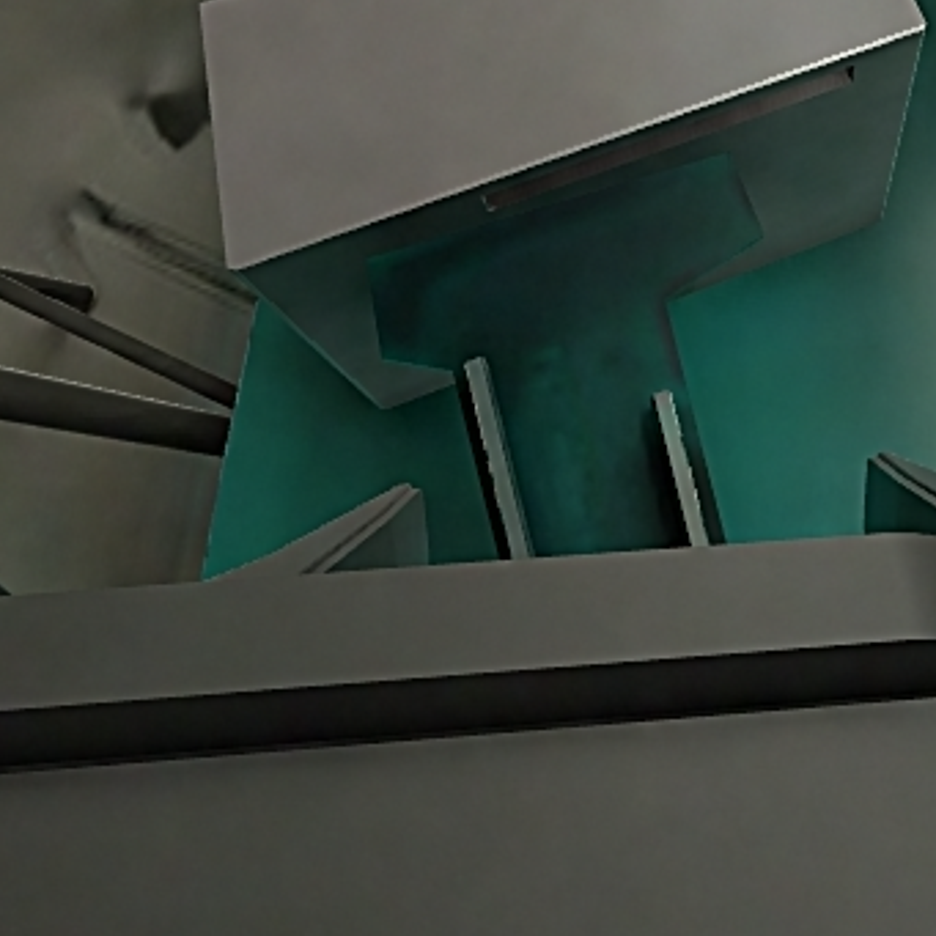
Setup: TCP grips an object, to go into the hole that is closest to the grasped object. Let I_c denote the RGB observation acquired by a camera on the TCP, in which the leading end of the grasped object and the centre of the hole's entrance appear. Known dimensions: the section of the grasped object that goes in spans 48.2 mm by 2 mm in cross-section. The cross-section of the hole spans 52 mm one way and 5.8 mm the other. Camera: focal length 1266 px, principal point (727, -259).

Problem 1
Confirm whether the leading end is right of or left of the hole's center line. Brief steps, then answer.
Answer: Leading end at (552, 200), hole at (674, 137)
Gap along the axis ≈ 3.4 mm
Pushed straight in, it lands at (545, 176)
Its miss has a component of 134.7 px left
Scale that way ≈ 7.71 px/mm
Offset = 134.7 / 7.71 = 17.5 mm
So: left
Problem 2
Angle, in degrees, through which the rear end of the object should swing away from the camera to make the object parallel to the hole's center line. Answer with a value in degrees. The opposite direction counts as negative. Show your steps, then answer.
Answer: If it were straight, the object would be seen about 69° from end-on
It's seen about 75° from end-on
Its rear end leans 75 - 69 = 6° away from the camera, so its leading end points towards the camera
So: -6
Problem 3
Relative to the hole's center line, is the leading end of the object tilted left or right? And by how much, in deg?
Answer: right, 1°
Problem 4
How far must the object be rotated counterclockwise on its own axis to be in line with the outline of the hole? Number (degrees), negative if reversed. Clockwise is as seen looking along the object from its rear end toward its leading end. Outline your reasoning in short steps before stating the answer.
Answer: Across its leading end, its midline runs from (367, 261) to (725, 144)
Matched to the hole, that would run from (369, 263) to (725, 141)
So it's rolled about 3° clockwise
So: 3
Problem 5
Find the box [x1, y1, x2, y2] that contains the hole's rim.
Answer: [481, 65, 854, 212]
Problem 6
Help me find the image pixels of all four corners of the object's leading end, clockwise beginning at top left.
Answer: (365, 259), (725, 142), (724, 146), (368, 262)
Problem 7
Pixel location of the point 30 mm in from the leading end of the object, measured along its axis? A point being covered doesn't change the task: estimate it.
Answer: (617, 453)
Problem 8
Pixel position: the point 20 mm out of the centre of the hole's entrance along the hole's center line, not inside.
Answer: (724, 284)
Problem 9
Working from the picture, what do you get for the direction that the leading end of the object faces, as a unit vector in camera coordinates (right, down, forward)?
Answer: [-0.32, -0.79, 0.52]
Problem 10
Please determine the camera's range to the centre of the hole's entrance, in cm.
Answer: 17.8 cm
